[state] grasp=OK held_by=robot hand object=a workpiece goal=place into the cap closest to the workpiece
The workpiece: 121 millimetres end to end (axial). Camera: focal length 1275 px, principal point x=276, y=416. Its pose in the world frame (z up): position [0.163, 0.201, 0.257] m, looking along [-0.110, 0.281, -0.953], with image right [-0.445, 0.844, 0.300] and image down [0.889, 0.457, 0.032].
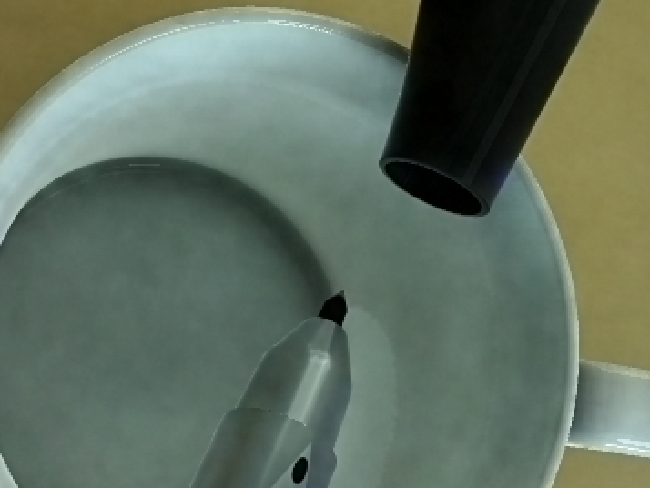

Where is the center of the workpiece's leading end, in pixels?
x=343, y=289
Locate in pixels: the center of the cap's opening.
x=433, y=187
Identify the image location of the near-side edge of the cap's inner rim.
x=441, y=172
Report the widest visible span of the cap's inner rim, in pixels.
105 px
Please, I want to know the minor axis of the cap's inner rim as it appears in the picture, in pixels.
32 px
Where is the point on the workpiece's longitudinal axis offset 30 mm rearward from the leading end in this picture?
x=260, y=485
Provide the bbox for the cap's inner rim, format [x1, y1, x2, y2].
[385, 160, 481, 214]
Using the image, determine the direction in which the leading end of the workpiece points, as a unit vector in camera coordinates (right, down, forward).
[0.35, -0.82, 0.46]
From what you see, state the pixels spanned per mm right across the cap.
7.5
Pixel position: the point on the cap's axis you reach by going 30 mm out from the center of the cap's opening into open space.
x=334, y=388
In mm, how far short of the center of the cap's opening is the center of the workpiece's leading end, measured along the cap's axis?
18.4 mm
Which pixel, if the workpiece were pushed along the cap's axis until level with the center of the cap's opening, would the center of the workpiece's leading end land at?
x=405, y=165
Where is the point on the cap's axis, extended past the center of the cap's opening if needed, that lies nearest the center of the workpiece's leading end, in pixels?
x=372, y=309
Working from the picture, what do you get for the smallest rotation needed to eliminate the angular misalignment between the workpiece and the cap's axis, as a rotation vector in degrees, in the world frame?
[0, 22, 3]
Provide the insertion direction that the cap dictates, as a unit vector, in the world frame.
[-1.00, 0.00, 0.01]
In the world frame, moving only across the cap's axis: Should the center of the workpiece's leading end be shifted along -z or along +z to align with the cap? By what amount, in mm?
-z, 1.8 mm
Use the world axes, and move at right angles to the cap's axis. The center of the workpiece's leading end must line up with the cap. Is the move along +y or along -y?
+y
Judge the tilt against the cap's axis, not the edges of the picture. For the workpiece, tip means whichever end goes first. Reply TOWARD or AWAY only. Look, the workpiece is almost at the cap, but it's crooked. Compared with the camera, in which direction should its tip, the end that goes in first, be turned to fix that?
TOWARD
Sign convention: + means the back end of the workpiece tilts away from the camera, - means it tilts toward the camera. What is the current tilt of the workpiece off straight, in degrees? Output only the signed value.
-22
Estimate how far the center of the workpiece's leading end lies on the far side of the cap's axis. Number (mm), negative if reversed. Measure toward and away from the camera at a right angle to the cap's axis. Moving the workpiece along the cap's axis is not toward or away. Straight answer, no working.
-3.3
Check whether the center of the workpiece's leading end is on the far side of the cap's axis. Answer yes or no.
No
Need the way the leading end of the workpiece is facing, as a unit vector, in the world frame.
[-0.93, 0.05, -0.36]
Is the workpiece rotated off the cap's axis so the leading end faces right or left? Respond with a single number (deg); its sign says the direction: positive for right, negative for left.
-3
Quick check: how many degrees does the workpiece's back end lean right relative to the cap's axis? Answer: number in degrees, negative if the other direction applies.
3
